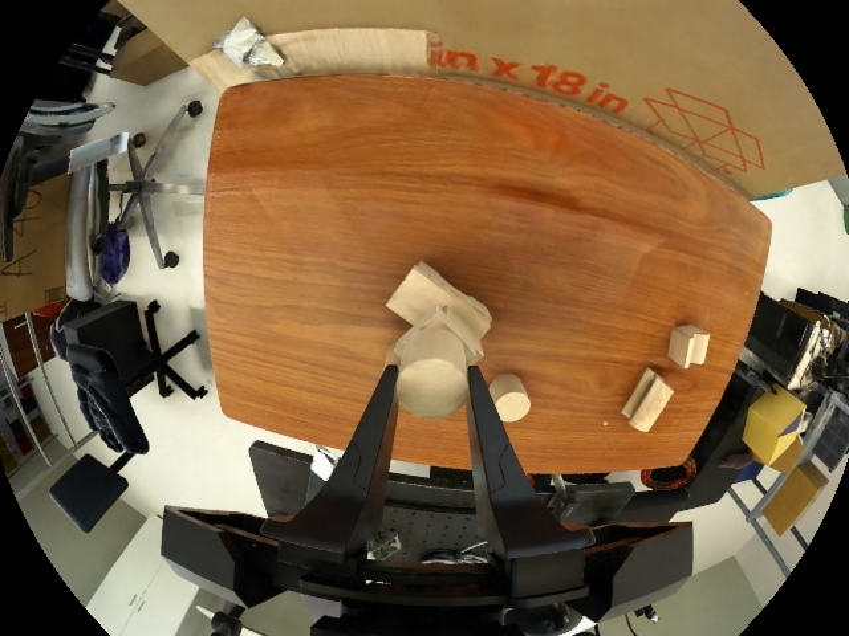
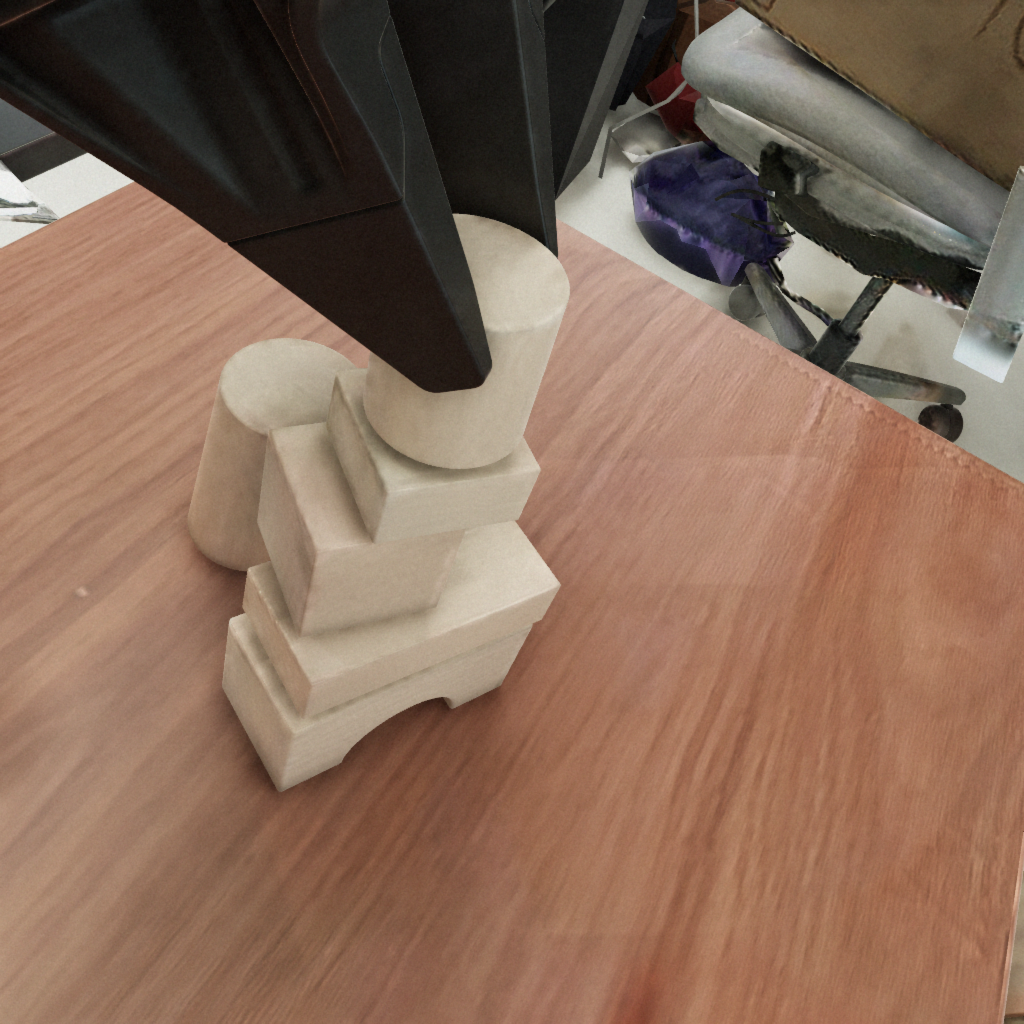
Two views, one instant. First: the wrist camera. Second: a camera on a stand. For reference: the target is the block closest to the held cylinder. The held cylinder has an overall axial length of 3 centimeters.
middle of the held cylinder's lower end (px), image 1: (434, 355)
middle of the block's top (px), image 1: (435, 354)
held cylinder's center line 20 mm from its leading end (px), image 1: (433, 377)
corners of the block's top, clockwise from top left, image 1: (392, 351), (436, 313), (477, 355), (433, 390)
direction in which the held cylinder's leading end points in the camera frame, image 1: [0.05, -0.36, 0.93]
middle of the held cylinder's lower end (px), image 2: (445, 409)
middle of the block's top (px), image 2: (438, 418)
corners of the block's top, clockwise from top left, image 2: (334, 368), (482, 356), (543, 469), (386, 492)
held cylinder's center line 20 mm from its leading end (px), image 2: (467, 320)
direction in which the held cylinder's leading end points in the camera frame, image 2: [-0.23, 0.64, 0.73]
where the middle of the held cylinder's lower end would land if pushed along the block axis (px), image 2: (442, 418)
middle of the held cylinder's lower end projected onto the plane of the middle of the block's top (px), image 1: (434, 353)
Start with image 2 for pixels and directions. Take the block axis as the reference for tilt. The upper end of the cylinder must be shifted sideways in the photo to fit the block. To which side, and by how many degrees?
Right, 3°
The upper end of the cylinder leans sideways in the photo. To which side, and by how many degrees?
Left, 3°
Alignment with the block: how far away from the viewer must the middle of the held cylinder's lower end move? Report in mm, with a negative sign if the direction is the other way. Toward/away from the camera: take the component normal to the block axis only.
0
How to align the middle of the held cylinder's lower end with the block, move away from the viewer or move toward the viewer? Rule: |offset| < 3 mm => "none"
none
